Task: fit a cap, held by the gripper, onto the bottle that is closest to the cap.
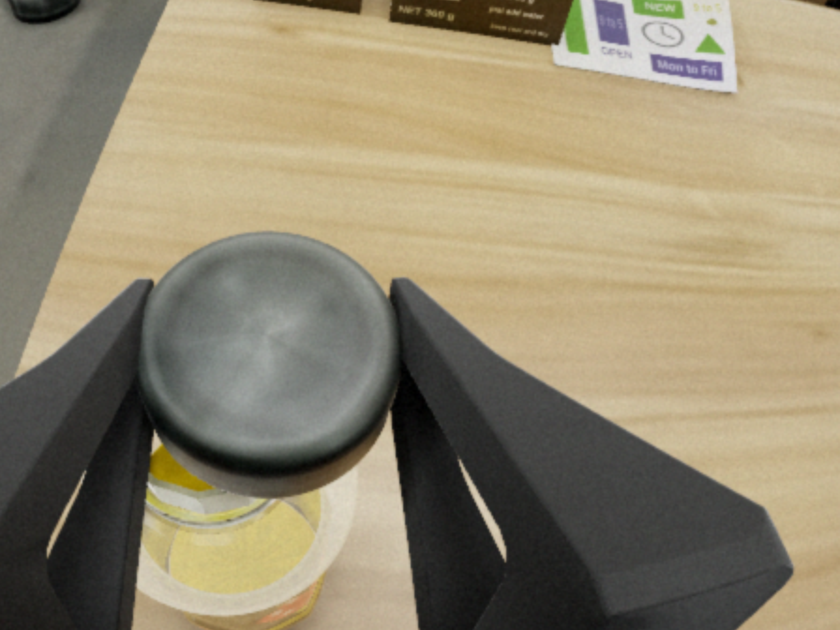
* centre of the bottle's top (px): (203, 410)
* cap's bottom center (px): (268, 381)
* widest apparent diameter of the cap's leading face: 246 px
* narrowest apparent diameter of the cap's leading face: 222 px
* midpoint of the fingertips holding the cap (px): (272, 307)
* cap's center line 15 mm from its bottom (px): (267, 343)
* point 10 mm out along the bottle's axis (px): (198, 391)
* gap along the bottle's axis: 19.1 mm
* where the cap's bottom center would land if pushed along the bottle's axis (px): (269, 419)
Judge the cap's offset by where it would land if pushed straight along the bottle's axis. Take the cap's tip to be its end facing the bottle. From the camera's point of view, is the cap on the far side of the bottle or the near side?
The near side
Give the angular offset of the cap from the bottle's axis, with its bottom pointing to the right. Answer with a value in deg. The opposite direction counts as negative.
0
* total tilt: 1 degree
